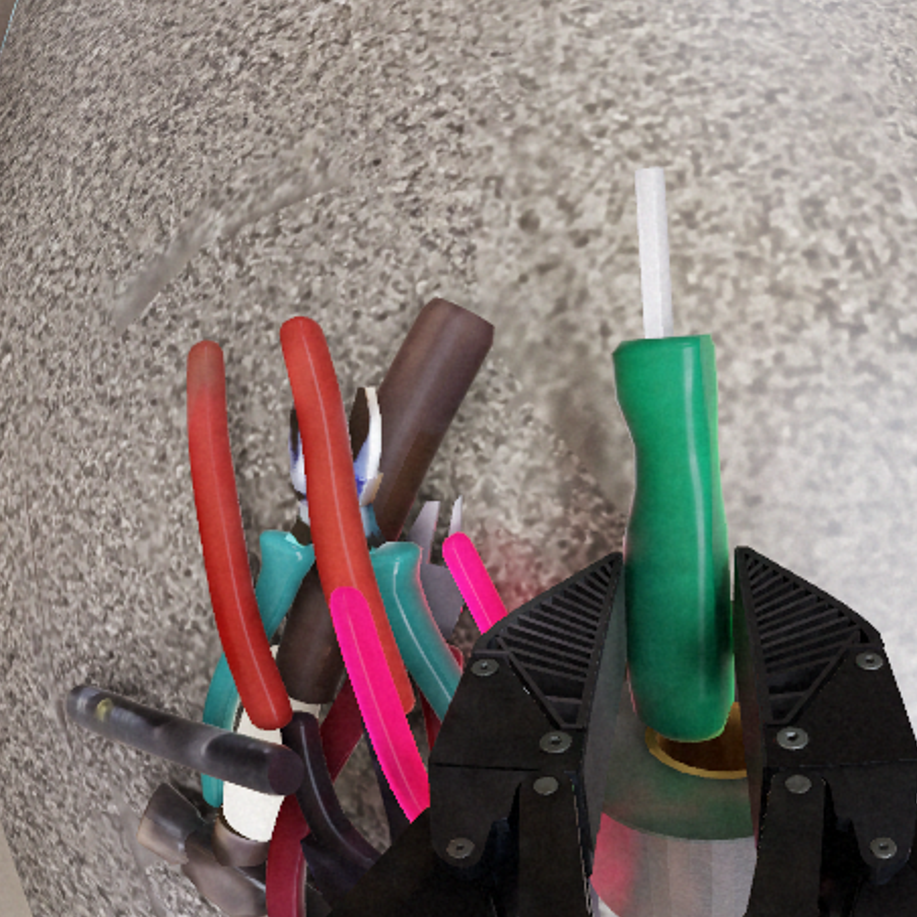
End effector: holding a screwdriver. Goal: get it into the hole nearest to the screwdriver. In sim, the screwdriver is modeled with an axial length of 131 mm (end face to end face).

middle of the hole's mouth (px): [715, 736]
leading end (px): [689, 730]
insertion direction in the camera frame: [0.06, 0.95, 0.31]
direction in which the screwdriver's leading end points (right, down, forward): [0.07, 0.97, 0.22]
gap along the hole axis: 2 mm
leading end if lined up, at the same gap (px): [715, 730]
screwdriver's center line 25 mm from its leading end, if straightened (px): [685, 645]
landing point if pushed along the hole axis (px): [689, 737]

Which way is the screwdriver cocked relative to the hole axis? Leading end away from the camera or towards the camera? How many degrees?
6° towards

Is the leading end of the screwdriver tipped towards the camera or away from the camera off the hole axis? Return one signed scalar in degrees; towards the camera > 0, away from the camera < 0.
6

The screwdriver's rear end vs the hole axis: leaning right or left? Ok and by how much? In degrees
1° left

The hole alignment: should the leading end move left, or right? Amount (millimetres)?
7 mm right

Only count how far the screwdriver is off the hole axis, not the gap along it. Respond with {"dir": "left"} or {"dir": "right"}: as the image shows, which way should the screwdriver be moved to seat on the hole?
{"dir": "right"}

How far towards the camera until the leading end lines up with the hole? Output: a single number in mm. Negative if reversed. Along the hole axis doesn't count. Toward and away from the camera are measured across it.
0
